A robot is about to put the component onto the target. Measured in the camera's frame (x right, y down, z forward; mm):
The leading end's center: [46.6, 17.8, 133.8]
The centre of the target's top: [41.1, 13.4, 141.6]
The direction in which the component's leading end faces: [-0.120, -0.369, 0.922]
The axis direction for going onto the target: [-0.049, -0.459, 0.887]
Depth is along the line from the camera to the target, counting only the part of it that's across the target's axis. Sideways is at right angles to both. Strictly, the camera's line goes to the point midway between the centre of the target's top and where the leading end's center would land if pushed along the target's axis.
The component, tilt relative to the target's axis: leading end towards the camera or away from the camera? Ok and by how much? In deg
2° away
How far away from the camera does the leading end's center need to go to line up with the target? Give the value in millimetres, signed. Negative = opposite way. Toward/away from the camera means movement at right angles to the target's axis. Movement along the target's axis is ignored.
-3.0
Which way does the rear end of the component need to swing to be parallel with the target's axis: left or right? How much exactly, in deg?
6° left
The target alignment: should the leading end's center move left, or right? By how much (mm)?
4.1 mm left
